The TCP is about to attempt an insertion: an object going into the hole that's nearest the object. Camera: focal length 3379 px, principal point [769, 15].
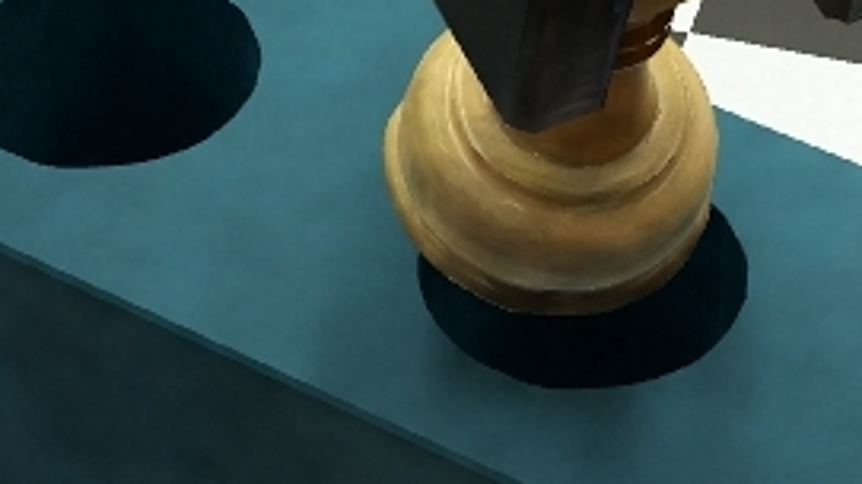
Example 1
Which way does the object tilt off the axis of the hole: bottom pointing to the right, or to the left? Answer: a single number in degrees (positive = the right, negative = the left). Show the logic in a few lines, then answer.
Bottom at [547, 179]
10 mm back along its center line: [565, 114]
If it were straight, that would be at [548, 89]
The difference has a component of 17.1 px to the right
At about 11.91 px/mm, that's 17.1 / 11.91 = 1.4 mm
Its back end leans asin(1.4 / 10) = 8° that way, so its bottom points to the left
Answer: -8
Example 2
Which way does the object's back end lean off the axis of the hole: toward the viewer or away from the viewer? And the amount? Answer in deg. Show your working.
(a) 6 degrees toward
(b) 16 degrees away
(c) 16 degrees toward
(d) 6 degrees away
Bottom at [547, 179]
10 mm back along its center line: [565, 114]
If it were straight, that would be at [548, 89]
The difference has a component of 20.3 px toward the viewer
At about 7.62 px/mm, that's 20.3 / 7.62 = 2.7 mm
Its back end leans asin(2.7 / 10) = 16° that way, so its bottom points away from the viewer
Answer: c
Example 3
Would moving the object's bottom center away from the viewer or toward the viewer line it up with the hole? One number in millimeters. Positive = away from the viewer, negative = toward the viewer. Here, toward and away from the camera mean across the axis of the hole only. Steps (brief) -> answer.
Bottom at [547, 179], hole at [584, 272]
Gap along the axis ≈ 12.6 mm
Pushed straight in, it lands at [546, 286]
Its miss has a component of 15.0 px toward the viewer
Scale that way ≈ 7.68 px/mm
Offset = 15.0 / 7.68 = 2.0 mm
Answer: 2.0
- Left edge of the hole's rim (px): [415, 270]
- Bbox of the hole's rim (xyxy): [417, 162, 747, 388]
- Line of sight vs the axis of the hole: 47 degrees
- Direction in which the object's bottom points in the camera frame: [-0.20, 0.58, 0.79]
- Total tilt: 18 degrees
